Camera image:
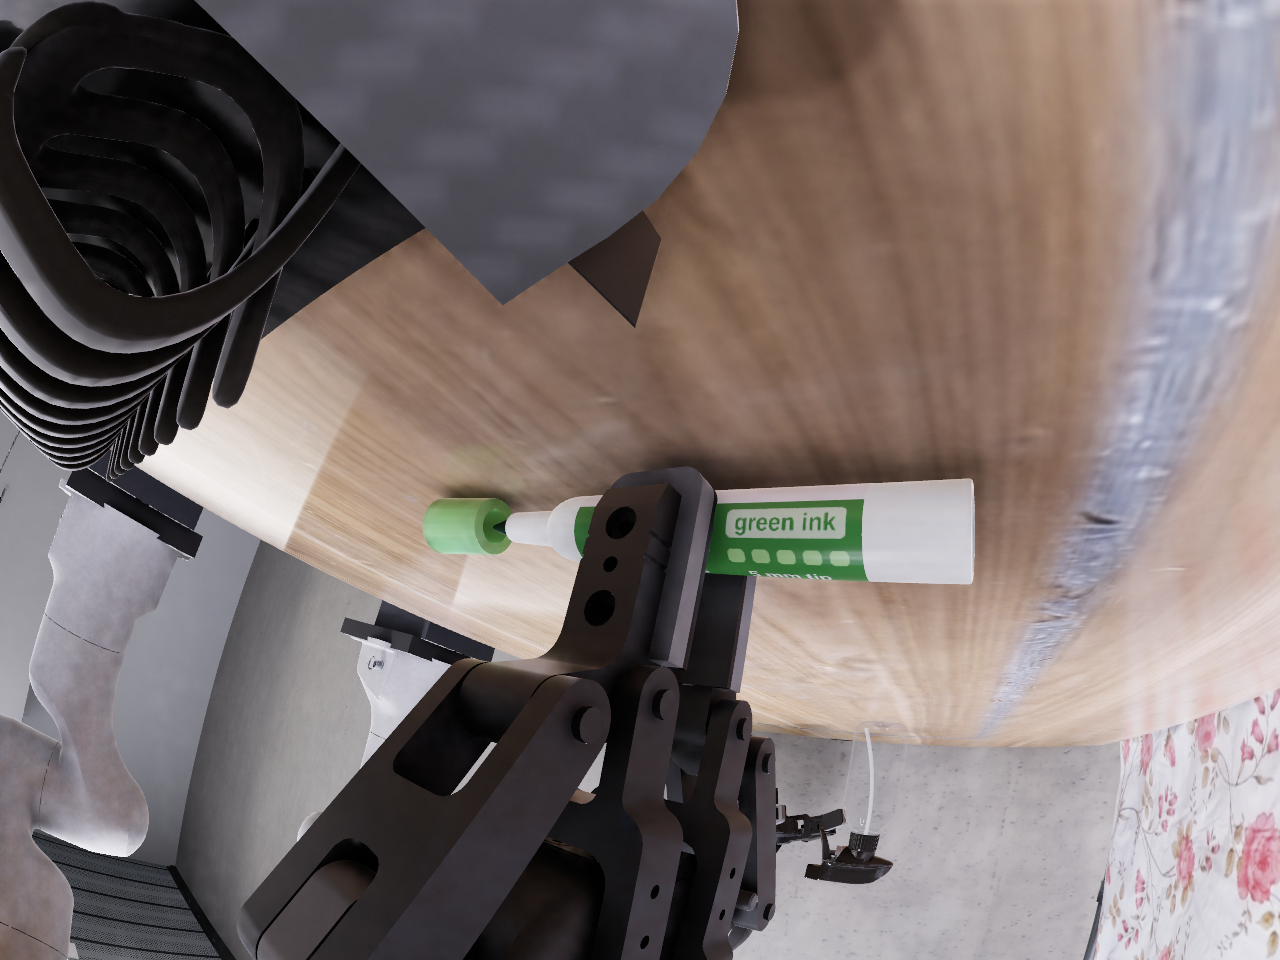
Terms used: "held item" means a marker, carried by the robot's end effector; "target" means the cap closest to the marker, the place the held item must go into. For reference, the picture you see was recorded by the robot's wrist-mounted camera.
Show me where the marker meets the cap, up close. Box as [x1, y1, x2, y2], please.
[460, 460, 590, 590]
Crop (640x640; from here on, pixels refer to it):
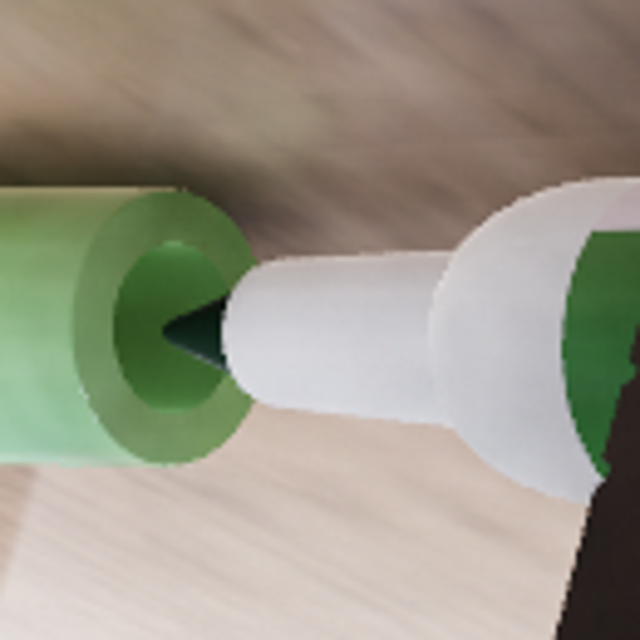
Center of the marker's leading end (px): x=182, y=331
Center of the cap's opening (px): x=174, y=328
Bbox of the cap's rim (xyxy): [112, 243, 234, 413]
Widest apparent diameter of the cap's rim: 170 px
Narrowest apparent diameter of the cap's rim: 122 px
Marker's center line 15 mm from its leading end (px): x=367, y=336
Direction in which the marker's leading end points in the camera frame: [-0.82, 0.04, 0.57]
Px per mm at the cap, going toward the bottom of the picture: 17.8
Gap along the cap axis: 1 mm
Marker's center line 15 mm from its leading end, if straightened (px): x=379, y=333
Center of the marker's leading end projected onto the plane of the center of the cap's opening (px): x=169, y=331
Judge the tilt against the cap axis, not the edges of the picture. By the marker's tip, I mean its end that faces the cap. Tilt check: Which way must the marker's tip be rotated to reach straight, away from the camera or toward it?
The tip must be rotated 3° toward the camera.
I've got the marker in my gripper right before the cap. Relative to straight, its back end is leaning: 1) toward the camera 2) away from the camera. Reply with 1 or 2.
1
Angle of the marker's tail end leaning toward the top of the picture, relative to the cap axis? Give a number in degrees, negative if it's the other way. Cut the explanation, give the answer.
-1
